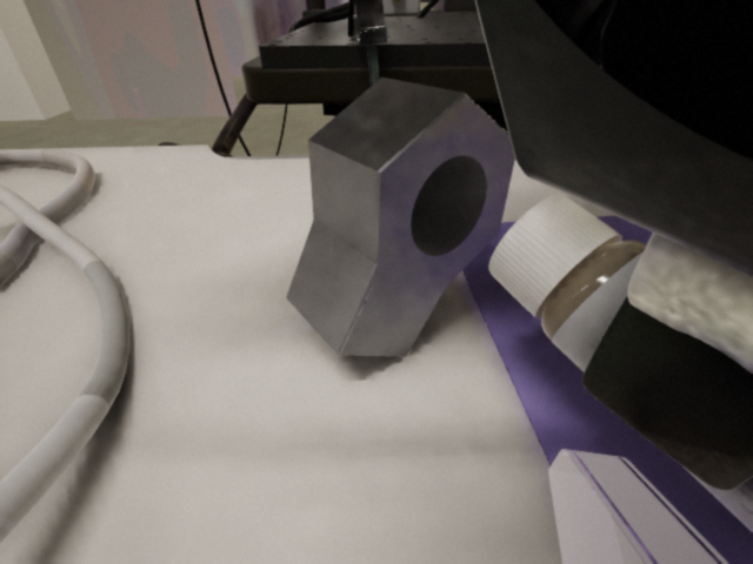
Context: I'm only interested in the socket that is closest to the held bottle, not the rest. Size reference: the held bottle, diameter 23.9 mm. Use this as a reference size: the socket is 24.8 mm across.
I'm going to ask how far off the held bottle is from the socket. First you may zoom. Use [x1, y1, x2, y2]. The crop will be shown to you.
[390, 90, 720, 420]
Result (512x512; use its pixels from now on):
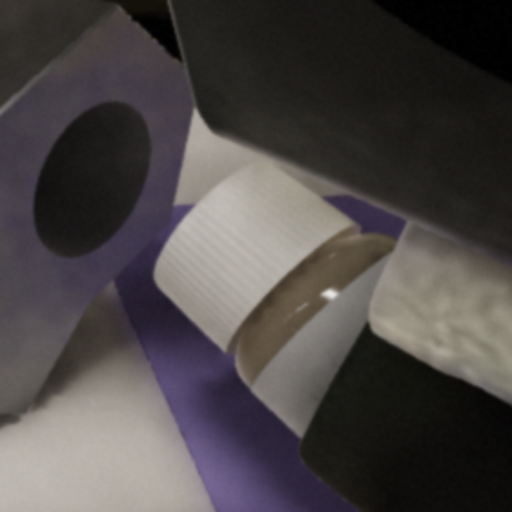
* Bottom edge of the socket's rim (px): (60, 256)
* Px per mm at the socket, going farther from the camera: 4.0
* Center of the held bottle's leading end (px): (210, 226)
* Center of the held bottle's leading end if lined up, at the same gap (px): (201, 233)
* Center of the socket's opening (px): (95, 183)
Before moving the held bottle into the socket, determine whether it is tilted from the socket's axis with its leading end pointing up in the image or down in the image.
Up
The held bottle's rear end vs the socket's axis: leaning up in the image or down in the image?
Down
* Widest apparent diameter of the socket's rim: 167 px
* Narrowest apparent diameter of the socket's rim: 101 px
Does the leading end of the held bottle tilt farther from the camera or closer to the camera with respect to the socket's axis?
Closer
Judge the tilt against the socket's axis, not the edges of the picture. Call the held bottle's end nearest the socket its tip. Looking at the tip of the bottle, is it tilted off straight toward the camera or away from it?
Toward
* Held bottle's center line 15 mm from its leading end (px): (302, 302)
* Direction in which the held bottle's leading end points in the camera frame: [-0.57, -0.67, 0.48]
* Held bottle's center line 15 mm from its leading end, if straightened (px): (317, 274)
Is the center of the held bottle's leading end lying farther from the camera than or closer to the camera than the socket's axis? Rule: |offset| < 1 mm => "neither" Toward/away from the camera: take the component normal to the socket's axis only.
Farther
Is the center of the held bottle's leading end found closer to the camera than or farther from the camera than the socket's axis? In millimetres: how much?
Farther, 1 mm
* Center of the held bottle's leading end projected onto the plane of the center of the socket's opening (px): (103, 178)
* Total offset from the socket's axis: 2 mm
